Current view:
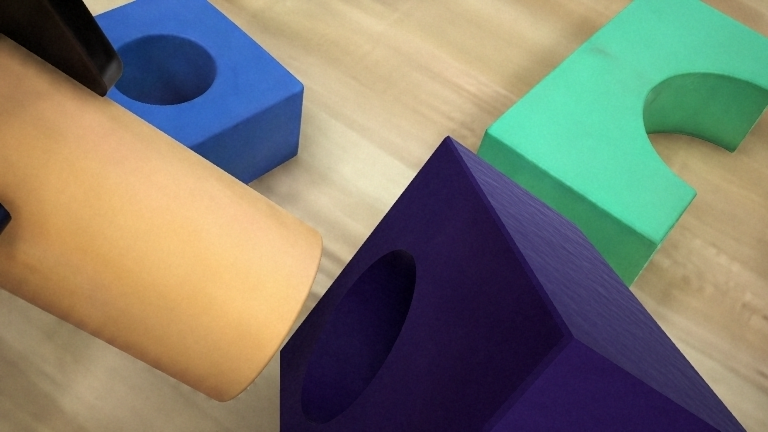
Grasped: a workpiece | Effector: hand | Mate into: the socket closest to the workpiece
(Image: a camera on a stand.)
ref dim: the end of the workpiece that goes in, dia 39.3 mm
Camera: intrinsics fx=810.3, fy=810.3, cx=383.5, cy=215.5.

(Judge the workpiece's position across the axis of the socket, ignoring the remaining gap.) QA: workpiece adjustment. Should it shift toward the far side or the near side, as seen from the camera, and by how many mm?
Far side, 1.2 mm
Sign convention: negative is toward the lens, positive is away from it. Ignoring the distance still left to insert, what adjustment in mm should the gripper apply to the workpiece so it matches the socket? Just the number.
1.2
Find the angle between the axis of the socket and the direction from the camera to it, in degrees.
69
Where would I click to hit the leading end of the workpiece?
(269,314)
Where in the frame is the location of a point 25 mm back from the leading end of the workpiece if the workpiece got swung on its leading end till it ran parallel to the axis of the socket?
(159,252)
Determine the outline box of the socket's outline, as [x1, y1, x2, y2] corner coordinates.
[301, 249, 416, 424]
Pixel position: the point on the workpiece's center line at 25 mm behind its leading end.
(159,252)
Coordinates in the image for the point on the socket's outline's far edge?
(328,319)
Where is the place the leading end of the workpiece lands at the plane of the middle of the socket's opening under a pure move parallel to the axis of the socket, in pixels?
(345,357)
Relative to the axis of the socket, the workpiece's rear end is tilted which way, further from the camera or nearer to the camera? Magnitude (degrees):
1 degree further
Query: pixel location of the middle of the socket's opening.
(356,333)
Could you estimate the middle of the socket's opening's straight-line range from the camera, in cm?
17.3 cm
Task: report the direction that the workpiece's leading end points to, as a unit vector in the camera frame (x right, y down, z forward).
[0.80, 0.52, 0.31]
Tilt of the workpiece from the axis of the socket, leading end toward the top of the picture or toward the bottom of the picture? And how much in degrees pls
0 degrees
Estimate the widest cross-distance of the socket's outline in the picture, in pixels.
198
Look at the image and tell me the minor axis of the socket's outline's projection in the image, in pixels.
70
